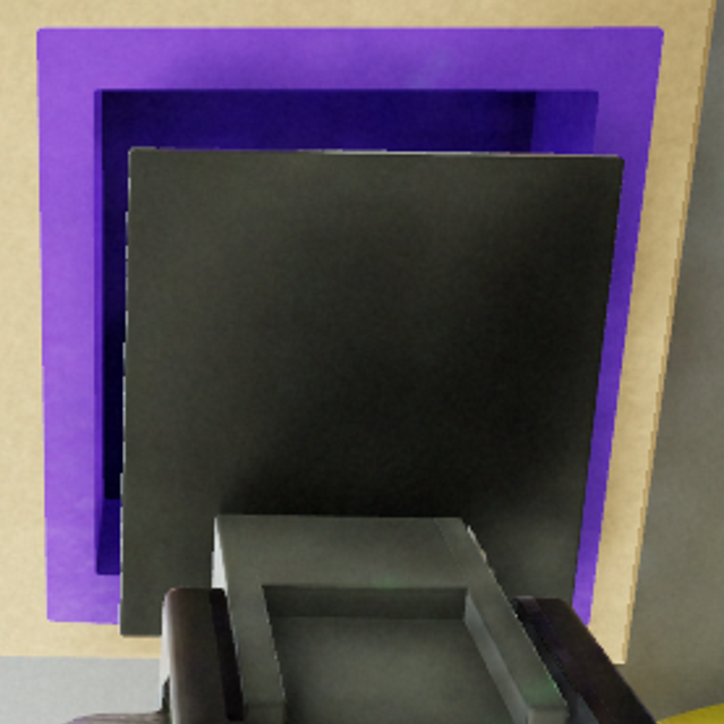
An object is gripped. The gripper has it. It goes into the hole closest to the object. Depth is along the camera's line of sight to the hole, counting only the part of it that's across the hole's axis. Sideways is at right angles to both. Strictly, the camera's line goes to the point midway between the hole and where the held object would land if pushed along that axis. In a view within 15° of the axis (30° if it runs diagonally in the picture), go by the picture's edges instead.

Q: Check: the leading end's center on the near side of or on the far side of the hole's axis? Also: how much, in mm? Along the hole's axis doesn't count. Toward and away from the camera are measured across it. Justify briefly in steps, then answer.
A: Leading end at x=353, y=397, hole at x=331, y=349
Gap along the axis ≈ 4.0 mm
Pushed straight in, it lands at x=350, y=389
Its miss has a component of 43.5 px to the far side
Scale that way ≈ 7.5 px/mm
Offset = 43.5 / 7.5 = 5.8 mm
So: Far side, 5.8 mm
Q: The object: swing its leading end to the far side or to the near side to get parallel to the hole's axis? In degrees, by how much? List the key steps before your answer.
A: If it were straight, the object would be seen about 17° from end-on
It's seen about 19° from end-on
Its back end leans 19 - 17 = 2° to the far side, so its leading end points to the near side
So: Far side, 2°
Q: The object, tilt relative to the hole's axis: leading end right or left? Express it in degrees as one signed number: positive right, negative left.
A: -1
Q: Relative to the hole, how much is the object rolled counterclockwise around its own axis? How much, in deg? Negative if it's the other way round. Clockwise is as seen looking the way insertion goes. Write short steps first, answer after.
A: Across its leading end, its midline runs from x=124, y=393 to x=583, y=401
Matched to the hole, that would run from x=124, y=397 to x=584, y=397
So it's rolled about 1° clockwise
So: -1
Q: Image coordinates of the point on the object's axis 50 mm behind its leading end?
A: x=430, y=553
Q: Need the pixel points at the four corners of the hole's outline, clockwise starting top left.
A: x=93, y=89, x=599, y=89, x=544, y=583, x=95, y=578
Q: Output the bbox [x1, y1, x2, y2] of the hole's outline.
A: [93, 89, 599, 583]
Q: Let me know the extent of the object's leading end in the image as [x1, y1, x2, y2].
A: [119, 147, 619, 618]
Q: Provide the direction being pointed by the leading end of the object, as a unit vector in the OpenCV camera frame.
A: [0.01, -0.39, 0.92]
